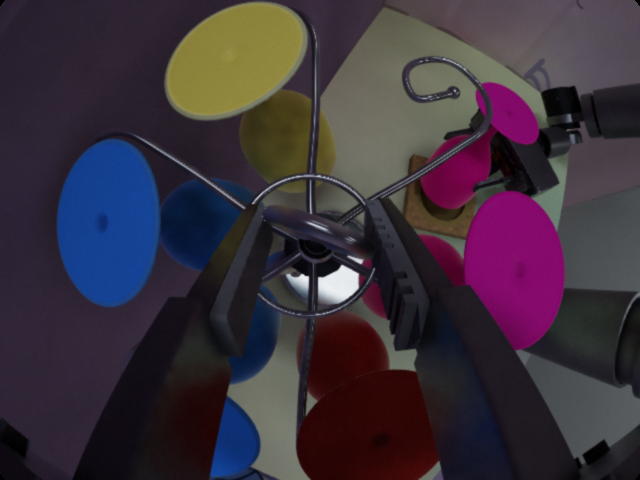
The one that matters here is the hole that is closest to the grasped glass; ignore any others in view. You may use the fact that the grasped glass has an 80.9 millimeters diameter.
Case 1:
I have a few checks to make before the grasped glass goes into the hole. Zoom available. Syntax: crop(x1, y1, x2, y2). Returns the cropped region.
crop(360, 70, 530, 240)
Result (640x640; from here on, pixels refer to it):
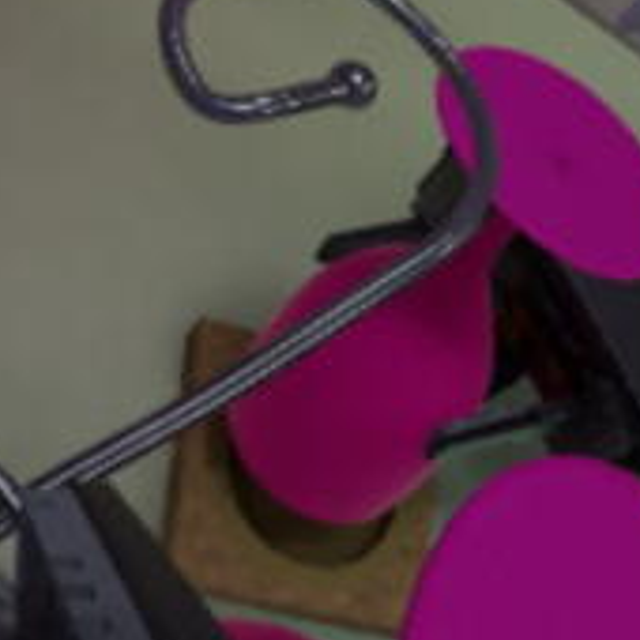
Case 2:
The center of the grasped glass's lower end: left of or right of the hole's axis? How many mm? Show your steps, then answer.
Leading end at [323, 425], hole at [316, 471]
Gap along the axis ≈ 39.9 mm
Pushed straight in, it lands at [285, 452]
Its miss has a component of 29.1 px left
Scale that way ≈ 2.13 px/mm
Offset = 29.1 / 2.13 = 13.7 mm
So: 13.7 mm left
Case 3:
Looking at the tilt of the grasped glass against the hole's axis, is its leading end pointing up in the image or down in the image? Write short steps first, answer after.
Leading end at [323, 425]
50 mm back along its center line: [380, 363]
If it were straight, that would be at [381, 384]
The difference has a component of 21.4 px up in the image
At about 2.78 px/mm, that's 21.4 / 2.78 = 7.7 mm
Its back end leans asin(7.7 / 50) = 9° that way, so its leading end points down in the image
So: Down
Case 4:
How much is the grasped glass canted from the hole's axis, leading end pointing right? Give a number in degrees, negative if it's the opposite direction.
-1
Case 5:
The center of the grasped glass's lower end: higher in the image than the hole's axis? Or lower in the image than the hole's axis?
Higher
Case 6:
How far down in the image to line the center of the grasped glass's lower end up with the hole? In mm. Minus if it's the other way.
+7.8
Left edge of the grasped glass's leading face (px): [227, 418]
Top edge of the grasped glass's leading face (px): [305, 334]
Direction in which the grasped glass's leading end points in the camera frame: [0.00, 0.24, 0.97]
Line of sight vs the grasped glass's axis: 37°
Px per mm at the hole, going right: 2.1
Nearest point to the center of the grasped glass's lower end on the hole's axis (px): [356, 446]
